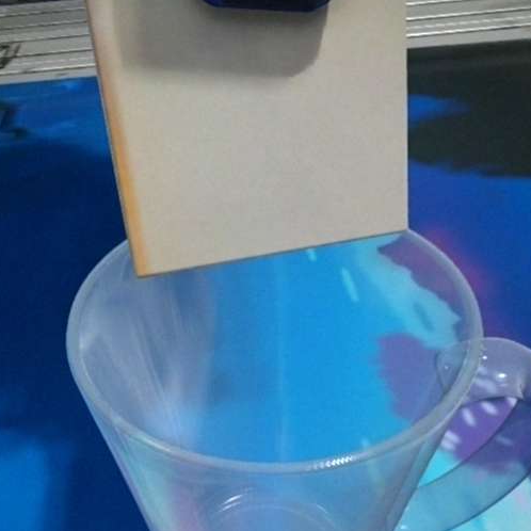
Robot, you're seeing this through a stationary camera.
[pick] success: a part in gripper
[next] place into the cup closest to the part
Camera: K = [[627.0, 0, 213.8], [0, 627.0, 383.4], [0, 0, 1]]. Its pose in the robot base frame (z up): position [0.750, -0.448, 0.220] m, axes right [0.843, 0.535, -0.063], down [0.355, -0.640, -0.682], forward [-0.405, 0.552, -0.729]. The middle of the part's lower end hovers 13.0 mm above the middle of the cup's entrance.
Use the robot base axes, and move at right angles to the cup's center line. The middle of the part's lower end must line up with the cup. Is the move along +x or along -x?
+x

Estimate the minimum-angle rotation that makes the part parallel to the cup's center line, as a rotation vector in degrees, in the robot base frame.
[17, 16, 0]

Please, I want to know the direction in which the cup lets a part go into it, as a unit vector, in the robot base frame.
[0.00, 0.00, -1.00]

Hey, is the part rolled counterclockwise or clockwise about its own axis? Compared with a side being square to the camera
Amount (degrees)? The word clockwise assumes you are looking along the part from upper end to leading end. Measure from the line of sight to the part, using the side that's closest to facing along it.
Counterclockwise, 11 deg

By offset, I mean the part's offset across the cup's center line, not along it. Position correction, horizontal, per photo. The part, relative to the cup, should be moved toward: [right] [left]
Right

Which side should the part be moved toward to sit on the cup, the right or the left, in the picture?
right

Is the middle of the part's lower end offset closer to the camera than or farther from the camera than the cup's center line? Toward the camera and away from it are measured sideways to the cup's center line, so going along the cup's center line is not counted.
Farther

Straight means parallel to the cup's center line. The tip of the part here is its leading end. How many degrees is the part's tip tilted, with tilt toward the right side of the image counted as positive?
5°

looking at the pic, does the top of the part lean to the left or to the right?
left

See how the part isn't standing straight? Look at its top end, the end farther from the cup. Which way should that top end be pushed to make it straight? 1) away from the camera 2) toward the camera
2

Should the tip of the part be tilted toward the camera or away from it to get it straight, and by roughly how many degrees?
Away from the camera, 23°

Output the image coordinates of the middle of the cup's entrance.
(268, 303)

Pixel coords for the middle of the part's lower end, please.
(246, 233)

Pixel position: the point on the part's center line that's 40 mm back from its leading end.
(222, 23)

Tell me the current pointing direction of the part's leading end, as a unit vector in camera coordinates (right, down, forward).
[0.14, 0.91, 0.40]

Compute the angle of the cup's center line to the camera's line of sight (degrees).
50 deg

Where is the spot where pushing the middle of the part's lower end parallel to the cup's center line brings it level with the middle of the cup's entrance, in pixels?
(247, 281)

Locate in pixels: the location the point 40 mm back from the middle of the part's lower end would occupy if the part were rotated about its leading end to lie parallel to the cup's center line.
(240, 31)
